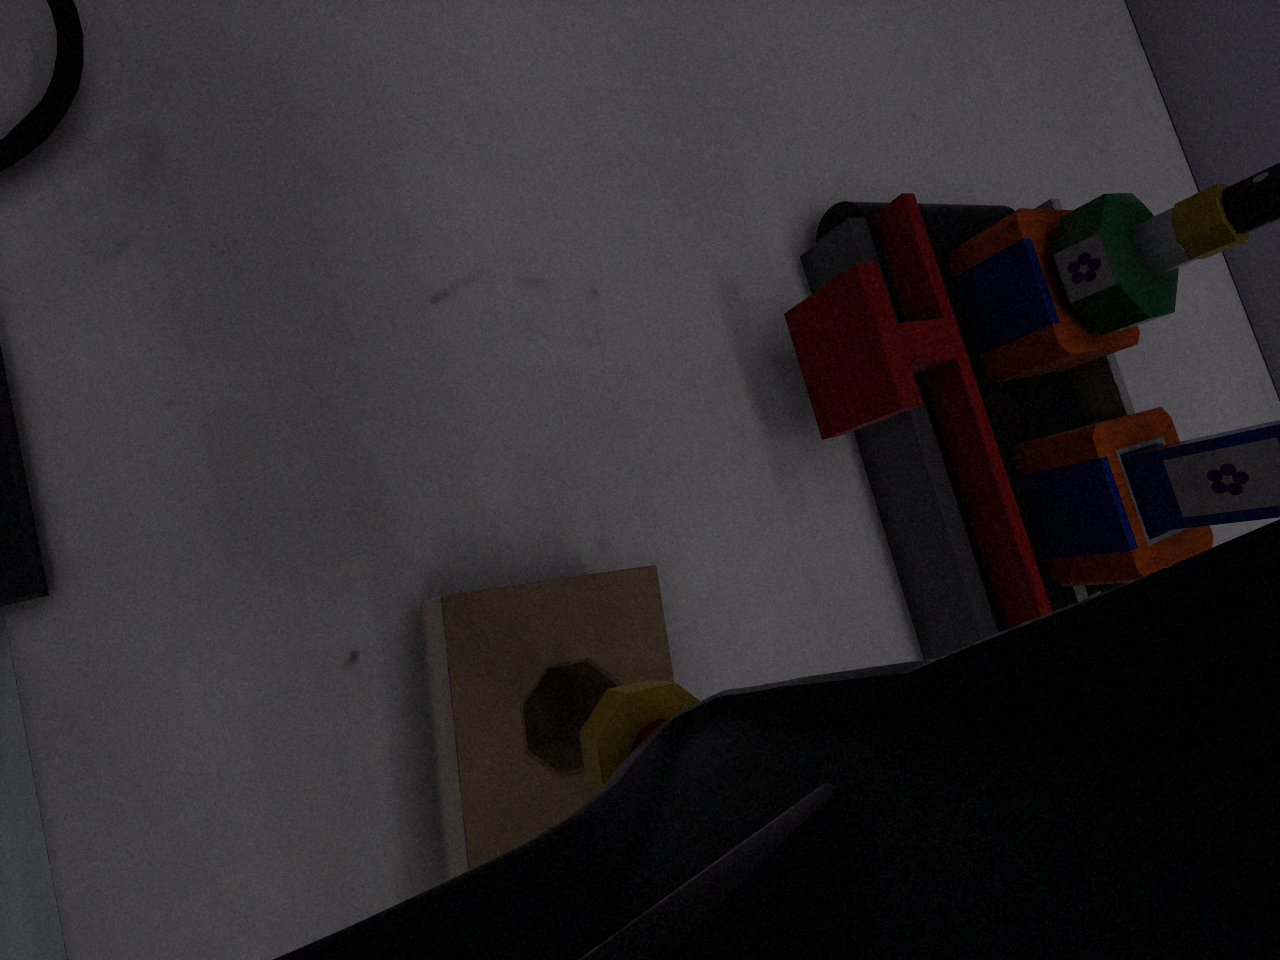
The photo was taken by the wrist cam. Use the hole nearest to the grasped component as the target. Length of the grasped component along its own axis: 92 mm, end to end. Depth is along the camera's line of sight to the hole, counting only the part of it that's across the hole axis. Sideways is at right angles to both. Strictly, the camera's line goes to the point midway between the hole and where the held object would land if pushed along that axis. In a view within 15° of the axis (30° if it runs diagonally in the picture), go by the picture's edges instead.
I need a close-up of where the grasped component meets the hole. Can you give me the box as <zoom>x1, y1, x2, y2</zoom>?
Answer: <zoom>480, 610, 710, 840</zoom>
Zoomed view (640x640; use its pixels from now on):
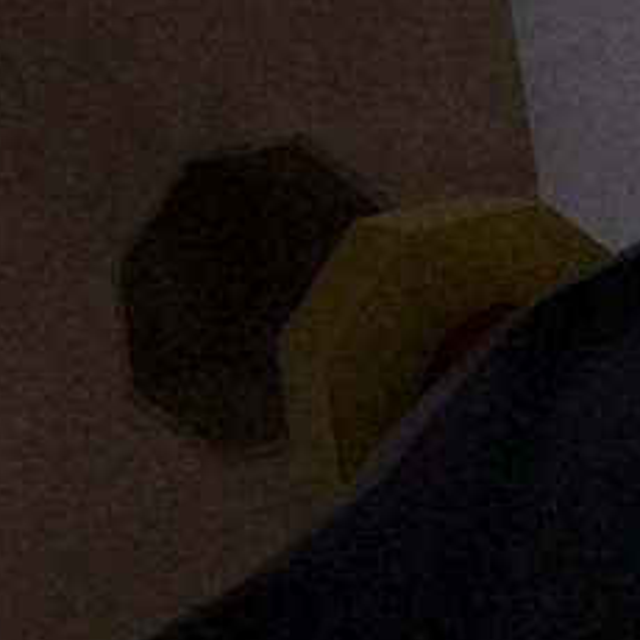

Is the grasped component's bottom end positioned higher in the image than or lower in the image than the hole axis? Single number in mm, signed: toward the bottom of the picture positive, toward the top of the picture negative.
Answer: 0

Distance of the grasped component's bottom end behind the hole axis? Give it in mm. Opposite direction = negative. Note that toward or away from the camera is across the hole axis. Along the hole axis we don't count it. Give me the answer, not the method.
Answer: 0

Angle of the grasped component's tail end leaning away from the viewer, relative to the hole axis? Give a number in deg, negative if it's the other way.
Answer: -7.3

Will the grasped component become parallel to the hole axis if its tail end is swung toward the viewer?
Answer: No
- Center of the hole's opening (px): [264, 296]
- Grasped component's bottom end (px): [371, 340]
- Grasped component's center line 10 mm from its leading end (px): [410, 358]
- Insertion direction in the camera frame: [-0.42, 0.21, 0.88]
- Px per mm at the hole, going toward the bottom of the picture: 12.4
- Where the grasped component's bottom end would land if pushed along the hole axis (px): [261, 298]
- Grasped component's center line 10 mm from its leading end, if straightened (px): [427, 362]
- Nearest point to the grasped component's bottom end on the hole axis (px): [374, 338]
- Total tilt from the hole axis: 7.3°
